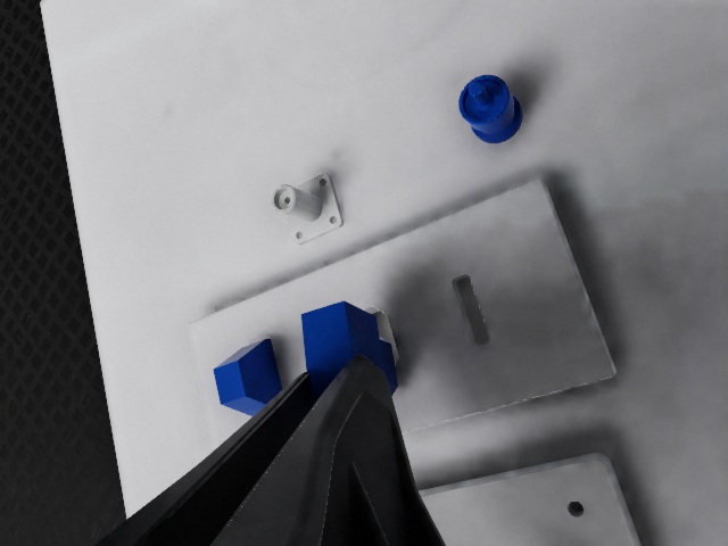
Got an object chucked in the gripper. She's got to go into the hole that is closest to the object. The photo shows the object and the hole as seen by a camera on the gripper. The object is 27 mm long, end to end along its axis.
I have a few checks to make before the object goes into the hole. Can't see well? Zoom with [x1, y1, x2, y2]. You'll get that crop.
[260, 250, 500, 490]
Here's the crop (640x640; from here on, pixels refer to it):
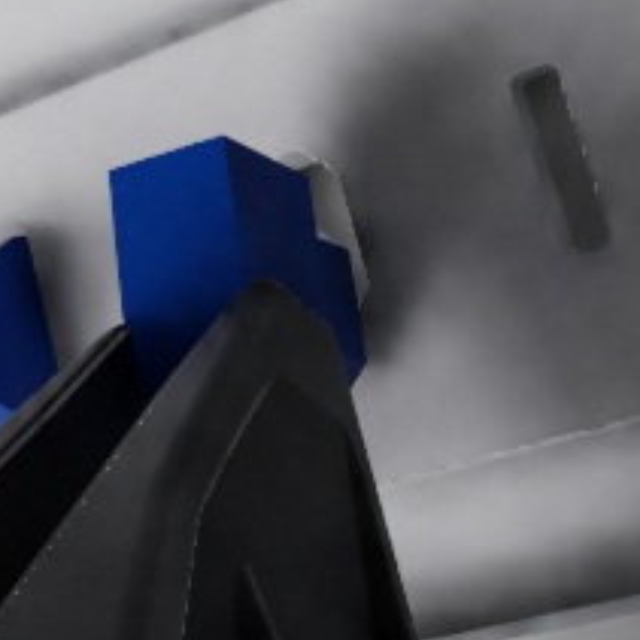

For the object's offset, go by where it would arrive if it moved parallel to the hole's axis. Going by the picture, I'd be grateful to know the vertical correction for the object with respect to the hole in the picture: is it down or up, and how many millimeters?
Up, 7.2 mm

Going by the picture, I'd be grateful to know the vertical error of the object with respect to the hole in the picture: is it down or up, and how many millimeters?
Down, 7.2 mm

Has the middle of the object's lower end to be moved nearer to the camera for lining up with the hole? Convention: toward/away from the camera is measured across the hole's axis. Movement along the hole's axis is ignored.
no

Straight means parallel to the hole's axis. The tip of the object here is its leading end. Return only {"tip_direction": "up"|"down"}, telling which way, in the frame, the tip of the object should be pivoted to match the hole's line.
{"tip_direction": "up"}

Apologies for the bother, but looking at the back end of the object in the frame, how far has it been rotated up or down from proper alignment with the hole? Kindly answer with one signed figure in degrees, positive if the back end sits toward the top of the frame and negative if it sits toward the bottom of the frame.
+11°
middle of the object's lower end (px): [319, 315]
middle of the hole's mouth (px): [308, 243]
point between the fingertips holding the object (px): [215, 329]
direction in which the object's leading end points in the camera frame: [0.46, 0.28, 0.84]
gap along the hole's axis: 2.4 mm
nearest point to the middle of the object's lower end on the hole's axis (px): [298, 243]
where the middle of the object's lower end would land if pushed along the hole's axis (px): [329, 314]
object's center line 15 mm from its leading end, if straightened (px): [249, 325]
